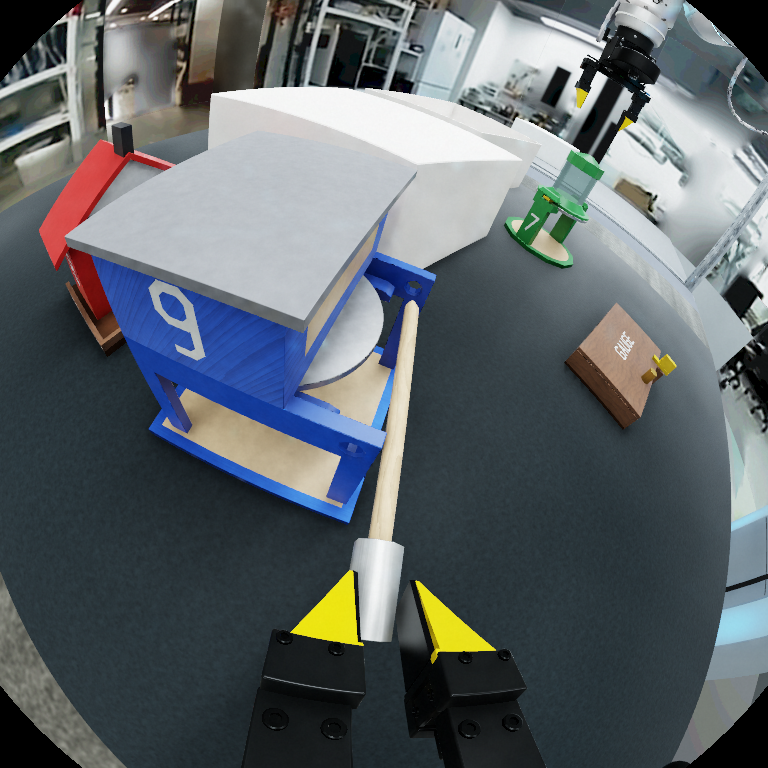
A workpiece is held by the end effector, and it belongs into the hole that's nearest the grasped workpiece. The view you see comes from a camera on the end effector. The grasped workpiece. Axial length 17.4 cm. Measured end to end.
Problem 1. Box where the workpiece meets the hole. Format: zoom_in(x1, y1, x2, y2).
zoom_in(350, 250, 450, 350)
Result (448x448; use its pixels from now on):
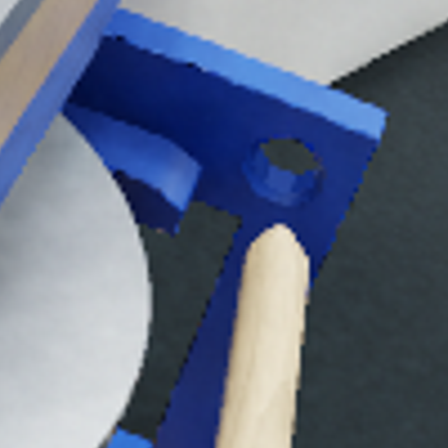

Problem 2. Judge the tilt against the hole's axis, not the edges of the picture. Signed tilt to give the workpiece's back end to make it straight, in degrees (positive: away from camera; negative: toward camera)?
+3°

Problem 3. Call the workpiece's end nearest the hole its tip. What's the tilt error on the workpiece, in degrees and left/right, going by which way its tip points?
8° left

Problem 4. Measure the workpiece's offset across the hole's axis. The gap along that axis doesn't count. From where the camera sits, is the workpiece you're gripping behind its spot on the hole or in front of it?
In front

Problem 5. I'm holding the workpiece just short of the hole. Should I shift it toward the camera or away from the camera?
I should shift it away from the camera.
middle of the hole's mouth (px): (284, 170)
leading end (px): (279, 235)
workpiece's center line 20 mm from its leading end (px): (267, 330)
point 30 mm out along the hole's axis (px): (236, 296)
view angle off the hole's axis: 37 degrees
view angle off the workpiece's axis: 37 degrees
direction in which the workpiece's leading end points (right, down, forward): [0.14, -0.77, 0.62]
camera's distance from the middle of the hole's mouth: 22.2 cm
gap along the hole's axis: 19.0 mm
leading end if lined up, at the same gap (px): (255, 246)
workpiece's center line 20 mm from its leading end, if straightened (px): (245, 329)
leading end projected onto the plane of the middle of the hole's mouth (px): (308, 158)
